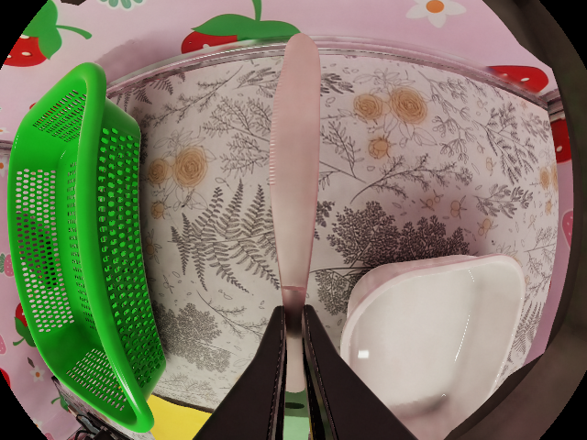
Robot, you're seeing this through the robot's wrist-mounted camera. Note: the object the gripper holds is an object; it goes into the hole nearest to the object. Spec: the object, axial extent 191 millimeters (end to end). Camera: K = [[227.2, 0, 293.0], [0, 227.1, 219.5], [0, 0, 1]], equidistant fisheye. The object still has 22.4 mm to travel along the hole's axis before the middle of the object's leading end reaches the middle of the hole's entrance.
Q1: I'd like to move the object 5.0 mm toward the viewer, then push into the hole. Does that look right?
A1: No. That move goes the wrong way. Tilt the object's tail end 17° away from the viewer, pivoting on its leading end. Move the object 5.0 mm away from the viewer. Then guide it straight in.
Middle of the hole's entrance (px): (292, 405)
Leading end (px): (292, 391)
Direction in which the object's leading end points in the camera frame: [-0.01, 0.93, 0.36]
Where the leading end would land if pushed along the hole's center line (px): (292, 410)
